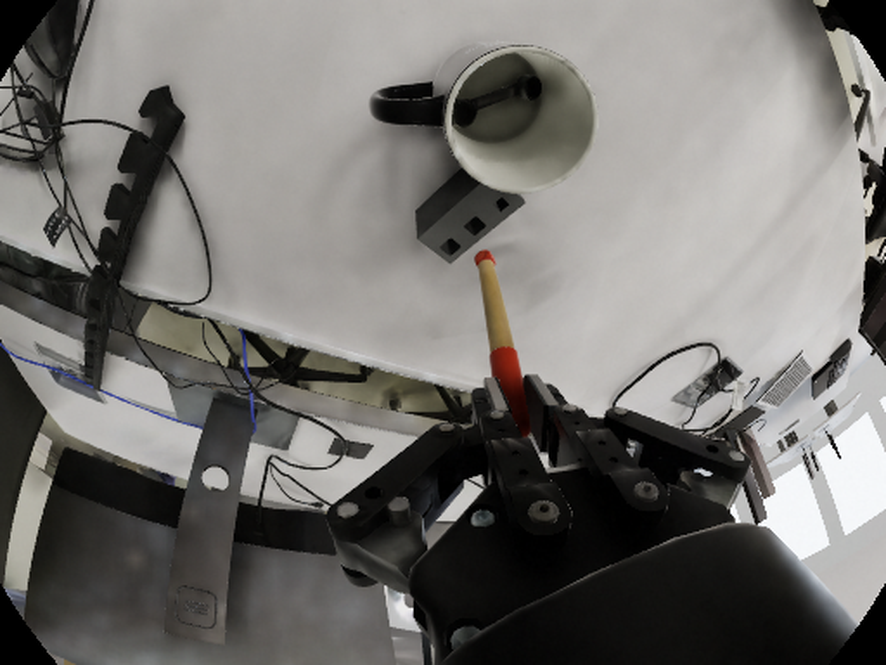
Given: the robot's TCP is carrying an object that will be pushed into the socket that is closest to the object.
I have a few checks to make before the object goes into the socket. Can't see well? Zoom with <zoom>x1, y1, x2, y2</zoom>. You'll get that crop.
<zoom>370, 170, 550, 350</zoom>
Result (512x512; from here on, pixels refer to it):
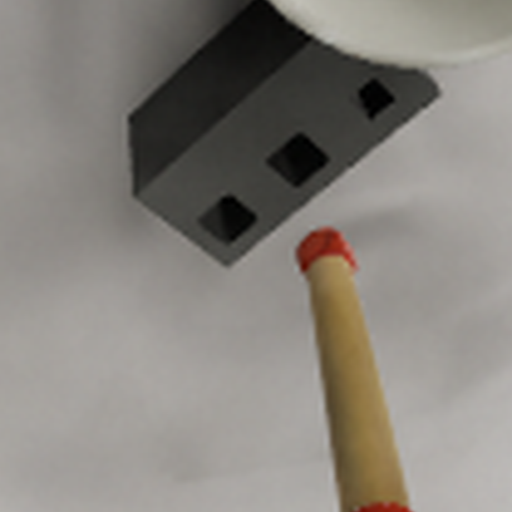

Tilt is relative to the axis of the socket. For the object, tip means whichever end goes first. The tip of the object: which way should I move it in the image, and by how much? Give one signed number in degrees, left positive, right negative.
3°

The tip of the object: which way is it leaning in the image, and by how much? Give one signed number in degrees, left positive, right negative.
-3°

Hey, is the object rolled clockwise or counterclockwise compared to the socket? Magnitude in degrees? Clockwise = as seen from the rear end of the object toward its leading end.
Hard to tell from this view: somewhere between 16 deg clockwise and 14 deg counterclockwise. I'd look again from closer, or from another side.

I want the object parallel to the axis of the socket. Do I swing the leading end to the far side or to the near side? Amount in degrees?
far side, 1 deg

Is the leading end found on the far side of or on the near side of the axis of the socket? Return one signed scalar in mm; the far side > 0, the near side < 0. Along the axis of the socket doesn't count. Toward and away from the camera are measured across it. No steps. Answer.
+7.7

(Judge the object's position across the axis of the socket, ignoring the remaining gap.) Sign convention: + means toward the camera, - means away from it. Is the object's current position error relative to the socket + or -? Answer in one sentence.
The error is -.
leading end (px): (323, 242)
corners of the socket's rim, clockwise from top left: (264, 161), (300, 130), (332, 159), (296, 189)
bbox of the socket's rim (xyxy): [264, 130, 332, 189]
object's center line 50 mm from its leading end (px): (352, 387)
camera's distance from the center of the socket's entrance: 26.7 cm
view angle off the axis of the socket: 32 deg
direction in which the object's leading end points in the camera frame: [-0.04, -0.76, 0.64]
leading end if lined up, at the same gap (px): (316, 218)
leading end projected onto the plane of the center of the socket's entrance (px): (305, 183)
